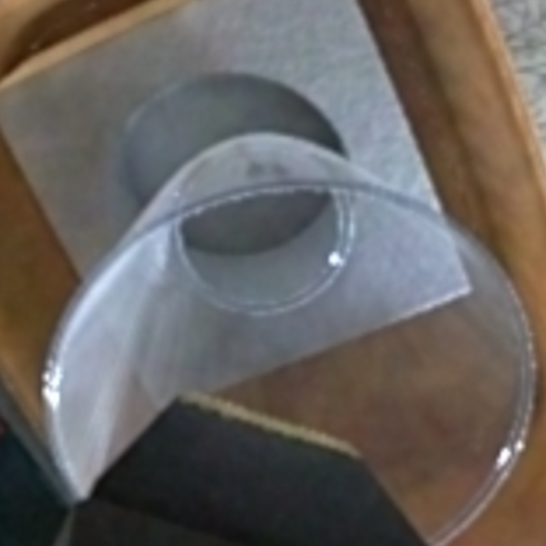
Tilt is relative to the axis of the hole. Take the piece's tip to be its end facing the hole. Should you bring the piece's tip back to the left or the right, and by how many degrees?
The right, 3°
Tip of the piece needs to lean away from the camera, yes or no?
No
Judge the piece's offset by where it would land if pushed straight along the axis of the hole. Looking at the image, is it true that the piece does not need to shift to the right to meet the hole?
Yes
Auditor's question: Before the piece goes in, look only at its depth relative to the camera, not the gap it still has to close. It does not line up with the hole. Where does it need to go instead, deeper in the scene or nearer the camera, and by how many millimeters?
Nearer the camera, 6.9 mm
